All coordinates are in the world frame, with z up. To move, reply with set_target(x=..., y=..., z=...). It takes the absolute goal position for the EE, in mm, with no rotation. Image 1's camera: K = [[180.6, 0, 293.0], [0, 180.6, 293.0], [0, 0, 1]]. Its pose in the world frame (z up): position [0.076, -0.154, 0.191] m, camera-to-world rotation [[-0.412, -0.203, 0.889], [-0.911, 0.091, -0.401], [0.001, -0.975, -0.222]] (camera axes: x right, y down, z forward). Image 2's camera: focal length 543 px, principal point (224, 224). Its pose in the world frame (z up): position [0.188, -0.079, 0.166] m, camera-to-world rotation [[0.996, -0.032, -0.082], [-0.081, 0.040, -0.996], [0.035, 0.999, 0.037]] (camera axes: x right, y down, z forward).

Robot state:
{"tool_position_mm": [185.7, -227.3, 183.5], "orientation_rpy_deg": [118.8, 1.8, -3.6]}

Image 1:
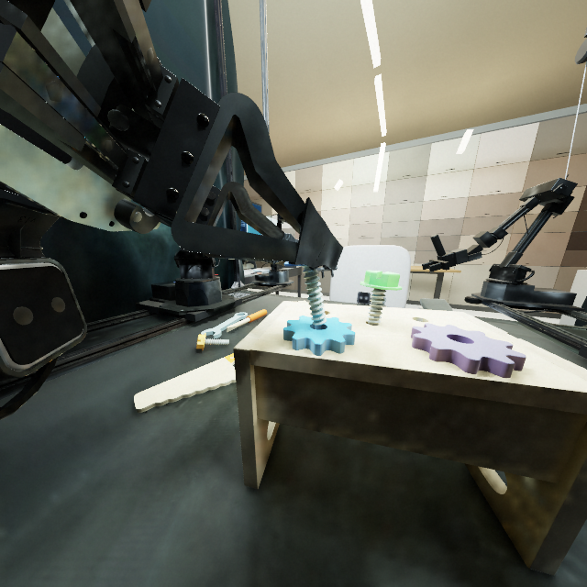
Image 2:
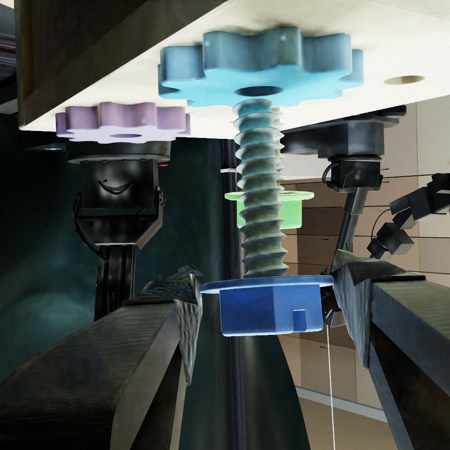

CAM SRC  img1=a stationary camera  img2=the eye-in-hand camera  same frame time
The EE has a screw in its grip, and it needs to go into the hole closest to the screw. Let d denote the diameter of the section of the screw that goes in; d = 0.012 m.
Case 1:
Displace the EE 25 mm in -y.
set_target(x=185.7, y=-252.3, z=183.5)
